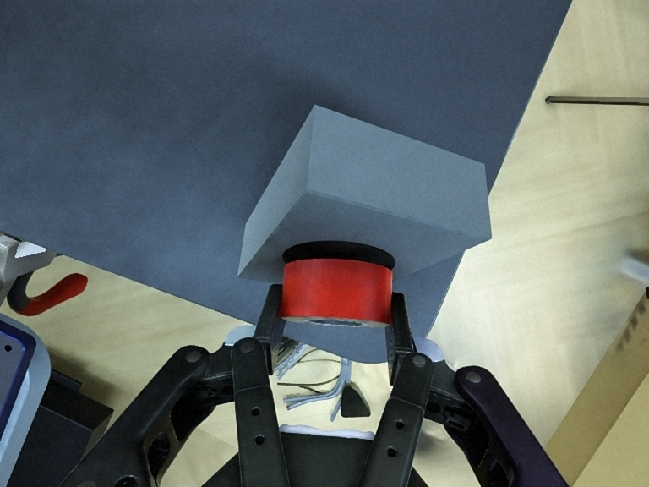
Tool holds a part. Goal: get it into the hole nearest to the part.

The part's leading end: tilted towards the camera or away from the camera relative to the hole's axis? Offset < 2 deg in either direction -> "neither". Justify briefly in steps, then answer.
If it were straight, the part would be seen about 72° from end-on
It's seen about 78° from end-on
Its tail end leans 78 - 72 = 6° away from the camera, so its leading end points towards the camera
Answer: Towards

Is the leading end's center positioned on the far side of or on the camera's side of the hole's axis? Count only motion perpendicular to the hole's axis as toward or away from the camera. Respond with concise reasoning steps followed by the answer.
Leading end at (338, 270), hole at (338, 262)
Gap along the axis ≈ 2.7 mm
Pushed straight in, it lands at (338, 265)
Its miss has a component of 3.5 px away from the camera
Scale that way ≈ 0.68 px/mm
Offset = 3.5 / 0.68 = 5.1 mm
Answer: Far side

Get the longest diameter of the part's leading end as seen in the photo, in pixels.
108 px

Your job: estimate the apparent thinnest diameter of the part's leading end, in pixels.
22 px

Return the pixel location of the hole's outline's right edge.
(395, 265)

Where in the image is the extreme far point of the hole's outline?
(337, 278)

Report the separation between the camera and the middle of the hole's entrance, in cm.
18.0 cm

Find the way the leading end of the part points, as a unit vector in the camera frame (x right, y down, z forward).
[0.06, -0.96, 0.27]

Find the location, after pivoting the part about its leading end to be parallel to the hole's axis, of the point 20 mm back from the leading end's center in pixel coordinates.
(335, 312)
